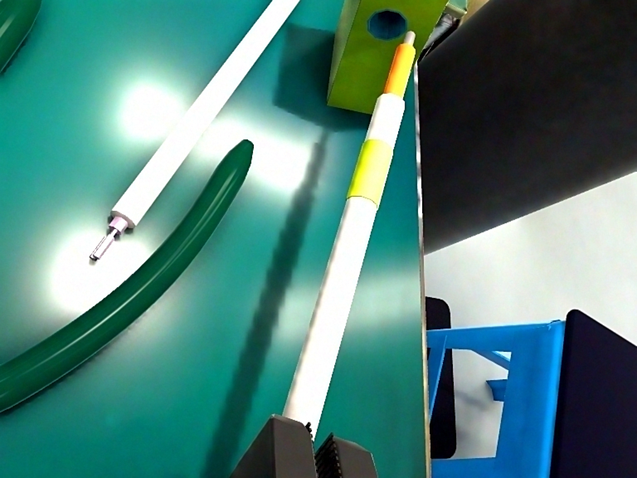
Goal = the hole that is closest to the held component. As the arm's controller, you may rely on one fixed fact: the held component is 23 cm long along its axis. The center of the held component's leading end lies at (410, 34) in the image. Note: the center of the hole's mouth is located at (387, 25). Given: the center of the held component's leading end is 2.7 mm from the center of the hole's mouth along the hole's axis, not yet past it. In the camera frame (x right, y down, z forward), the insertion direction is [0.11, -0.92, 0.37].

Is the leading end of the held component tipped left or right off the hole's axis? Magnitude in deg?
Right, 9 deg
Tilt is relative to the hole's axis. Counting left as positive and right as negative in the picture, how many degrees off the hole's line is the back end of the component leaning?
9°
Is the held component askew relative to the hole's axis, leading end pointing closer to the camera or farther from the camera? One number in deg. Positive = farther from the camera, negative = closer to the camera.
3
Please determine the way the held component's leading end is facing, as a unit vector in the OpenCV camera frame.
[0.28, -0.88, 0.39]
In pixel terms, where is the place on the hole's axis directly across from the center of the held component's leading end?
(386, 32)
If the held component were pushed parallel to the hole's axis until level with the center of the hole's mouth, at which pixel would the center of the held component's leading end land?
(411, 26)
